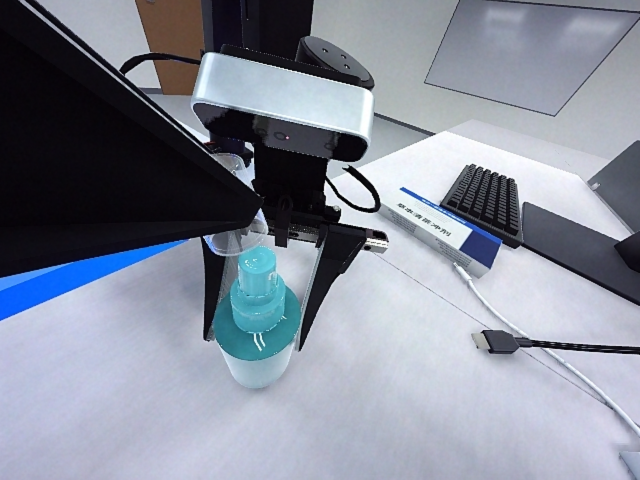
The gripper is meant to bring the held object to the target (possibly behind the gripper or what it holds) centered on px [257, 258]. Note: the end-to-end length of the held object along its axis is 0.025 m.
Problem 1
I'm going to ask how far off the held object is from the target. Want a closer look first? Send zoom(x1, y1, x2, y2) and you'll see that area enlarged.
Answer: zoom(180, 130, 320, 270)
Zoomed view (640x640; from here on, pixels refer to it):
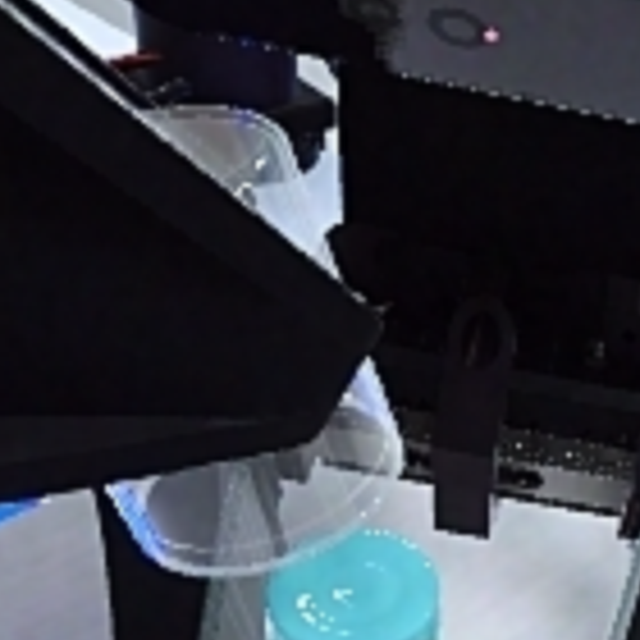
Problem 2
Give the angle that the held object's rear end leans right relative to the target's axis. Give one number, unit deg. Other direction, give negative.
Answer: -14
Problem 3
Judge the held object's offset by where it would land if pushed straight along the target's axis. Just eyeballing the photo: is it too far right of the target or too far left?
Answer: It's too far left.
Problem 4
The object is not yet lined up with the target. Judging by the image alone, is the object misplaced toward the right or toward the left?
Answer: Toward the left
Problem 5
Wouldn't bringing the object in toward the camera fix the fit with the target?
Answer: Yes
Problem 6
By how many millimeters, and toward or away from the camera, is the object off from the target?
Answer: 3 mm away from the camera.
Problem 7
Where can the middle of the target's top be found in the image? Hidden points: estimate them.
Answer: (354, 585)
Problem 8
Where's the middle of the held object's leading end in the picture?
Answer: (272, 479)
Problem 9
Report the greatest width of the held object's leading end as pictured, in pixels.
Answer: 281 px
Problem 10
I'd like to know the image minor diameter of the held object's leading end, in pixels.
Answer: 159 px
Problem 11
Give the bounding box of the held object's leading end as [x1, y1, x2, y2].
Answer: [135, 399, 402, 577]
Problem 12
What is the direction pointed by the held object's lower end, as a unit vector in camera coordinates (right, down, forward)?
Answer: [0.08, 0.72, 0.69]
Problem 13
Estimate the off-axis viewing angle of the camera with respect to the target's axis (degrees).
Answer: 41°
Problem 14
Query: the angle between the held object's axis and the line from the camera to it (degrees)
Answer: 54°
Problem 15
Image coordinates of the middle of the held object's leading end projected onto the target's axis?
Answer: (349, 498)
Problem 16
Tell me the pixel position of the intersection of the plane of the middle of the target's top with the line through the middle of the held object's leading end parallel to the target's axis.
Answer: (284, 567)
